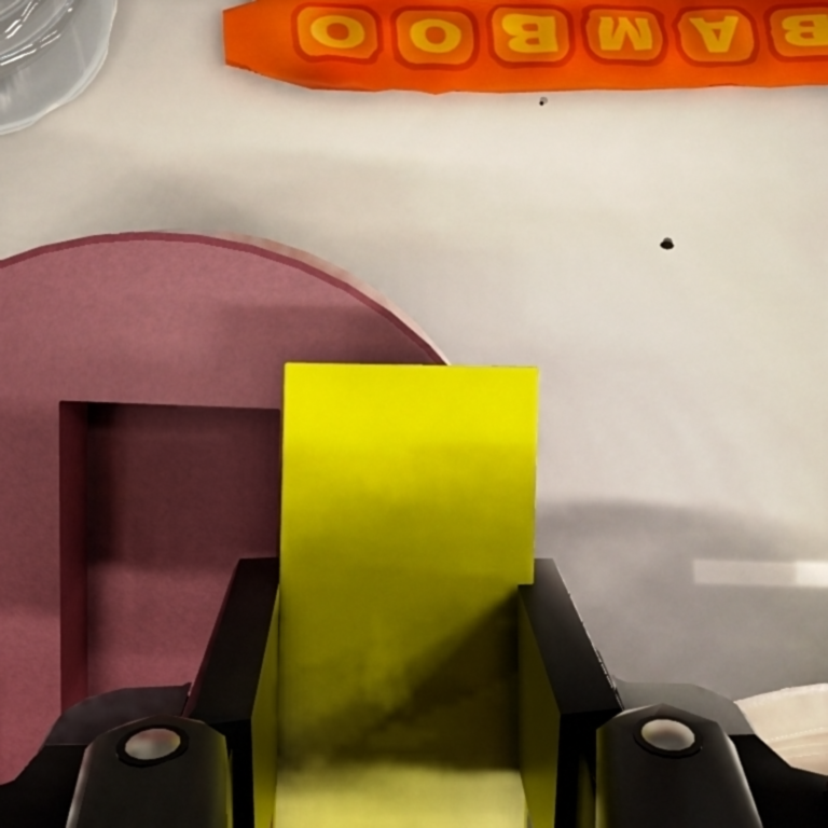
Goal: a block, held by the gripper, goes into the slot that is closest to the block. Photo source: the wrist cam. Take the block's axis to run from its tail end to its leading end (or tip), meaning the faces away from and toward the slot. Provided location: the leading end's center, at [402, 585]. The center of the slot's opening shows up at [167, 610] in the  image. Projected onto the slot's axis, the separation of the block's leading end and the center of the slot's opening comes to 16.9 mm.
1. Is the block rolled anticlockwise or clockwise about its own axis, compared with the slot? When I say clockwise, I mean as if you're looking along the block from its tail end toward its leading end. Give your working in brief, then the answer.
Across its leading end, its midline runs from [285, 584] to [516, 586]
Matched to the slot, that would run from [285, 581] to [516, 588]
So it's rolled about 2° anticlockwise
Answer: anticlockwise
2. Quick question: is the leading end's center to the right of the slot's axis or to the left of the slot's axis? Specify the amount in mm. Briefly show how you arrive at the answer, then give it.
Leading end at [402, 585], slot at [167, 610]
Gap along the axis ≈ 16.9 mm
Pushed straight in, it lands at [395, 542]
Its miss has a component of 212.8 px to the right
Scale that way ≈ 6.89 px/mm
Offset = 212.8 / 6.89 = 30.9 mm
Answer: right, 30.9 mm
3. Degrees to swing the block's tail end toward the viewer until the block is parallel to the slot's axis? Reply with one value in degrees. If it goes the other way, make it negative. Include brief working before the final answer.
Leading end at [402, 585]
20 mm back along its center line: [410, 684]
If it were straight, that would be at [412, 653]
The difference has a component of 31.9 px away from the viewer
At about 8.51 px/mm, that's 31.9 / 8.51 = 3.7 mm
Its tail end leans asin(3.7 / 20) = 11° that way, so its leading end points toward the viewer
Answer: 11
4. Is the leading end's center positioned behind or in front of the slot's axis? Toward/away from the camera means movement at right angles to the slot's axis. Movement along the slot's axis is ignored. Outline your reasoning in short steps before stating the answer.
Leading end at [402, 585], slot at [167, 610]
Gap along the axis ≈ 16.9 mm
Pushed straight in, it lands at [395, 542]
Its miss has a component of 103.5 px toward the viewer
Scale that way ≈ 6.49 px/mm
Offset = 103.5 / 6.49 = 15.9 mm
Answer: in front
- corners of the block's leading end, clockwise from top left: [284, 359], [538, 365], [498, 769], [286, 770]
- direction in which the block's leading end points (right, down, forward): [-0.06, -0.38, 0.92]
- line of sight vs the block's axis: 33 degrees
